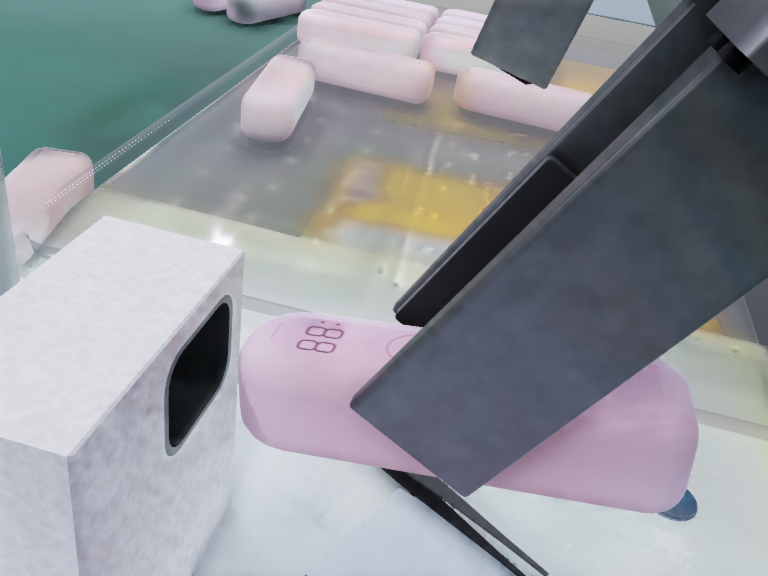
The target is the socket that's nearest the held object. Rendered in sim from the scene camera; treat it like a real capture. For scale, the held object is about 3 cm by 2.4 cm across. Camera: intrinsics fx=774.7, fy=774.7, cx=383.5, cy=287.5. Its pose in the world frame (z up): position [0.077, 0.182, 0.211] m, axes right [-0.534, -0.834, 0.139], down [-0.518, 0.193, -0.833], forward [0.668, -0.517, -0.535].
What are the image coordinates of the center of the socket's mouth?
[200, 372]
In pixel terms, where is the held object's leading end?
[245, 370]
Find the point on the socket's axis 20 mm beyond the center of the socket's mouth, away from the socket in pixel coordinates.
[286, 396]
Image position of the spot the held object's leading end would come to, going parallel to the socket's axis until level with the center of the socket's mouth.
[213, 362]
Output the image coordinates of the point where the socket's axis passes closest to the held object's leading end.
[233, 381]
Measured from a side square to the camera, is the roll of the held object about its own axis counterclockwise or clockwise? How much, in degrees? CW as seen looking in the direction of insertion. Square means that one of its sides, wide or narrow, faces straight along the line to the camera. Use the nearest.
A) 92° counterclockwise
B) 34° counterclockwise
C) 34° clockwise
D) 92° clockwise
B
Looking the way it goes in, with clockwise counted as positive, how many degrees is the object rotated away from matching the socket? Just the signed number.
+5
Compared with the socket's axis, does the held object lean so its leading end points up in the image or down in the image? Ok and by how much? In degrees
6° down
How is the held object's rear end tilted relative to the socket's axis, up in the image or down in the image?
Up
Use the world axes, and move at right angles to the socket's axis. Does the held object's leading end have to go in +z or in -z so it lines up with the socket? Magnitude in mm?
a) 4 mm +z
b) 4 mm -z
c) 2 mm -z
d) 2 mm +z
d
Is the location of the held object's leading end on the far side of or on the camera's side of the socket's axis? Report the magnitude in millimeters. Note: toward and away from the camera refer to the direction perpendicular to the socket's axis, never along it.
7 mm to the far side
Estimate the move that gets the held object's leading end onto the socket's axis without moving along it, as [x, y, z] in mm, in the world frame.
[-4.8, 5.0, 2.1]
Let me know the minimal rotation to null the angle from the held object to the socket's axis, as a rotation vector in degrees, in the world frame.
[5, -6, 0]
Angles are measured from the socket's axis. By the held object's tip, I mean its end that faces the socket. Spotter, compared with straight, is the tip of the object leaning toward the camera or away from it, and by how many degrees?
Away from the camera, 5°
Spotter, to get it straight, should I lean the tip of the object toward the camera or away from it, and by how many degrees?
Toward the camera, 5°
